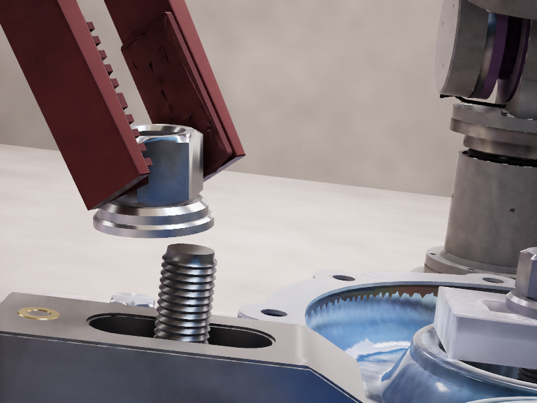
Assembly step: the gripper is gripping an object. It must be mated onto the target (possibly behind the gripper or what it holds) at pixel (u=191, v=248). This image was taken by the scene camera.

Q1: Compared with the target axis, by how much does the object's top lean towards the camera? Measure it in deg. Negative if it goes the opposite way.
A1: 2.2
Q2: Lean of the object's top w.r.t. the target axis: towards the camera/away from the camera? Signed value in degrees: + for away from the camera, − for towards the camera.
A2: -2.2
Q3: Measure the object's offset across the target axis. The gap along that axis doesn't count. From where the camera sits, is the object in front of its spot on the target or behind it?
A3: behind
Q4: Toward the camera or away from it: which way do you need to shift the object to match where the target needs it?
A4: Toward
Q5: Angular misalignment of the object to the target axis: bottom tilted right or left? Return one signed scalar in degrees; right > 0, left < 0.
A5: 6.6
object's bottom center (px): (153, 223)
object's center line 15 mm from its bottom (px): (153, 168)
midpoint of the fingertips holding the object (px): (167, 179)
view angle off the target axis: 77.7°
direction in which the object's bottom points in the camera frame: [-0.01, 0.98, 0.21]
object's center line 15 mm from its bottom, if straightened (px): (159, 168)
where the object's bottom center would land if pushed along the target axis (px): (152, 241)
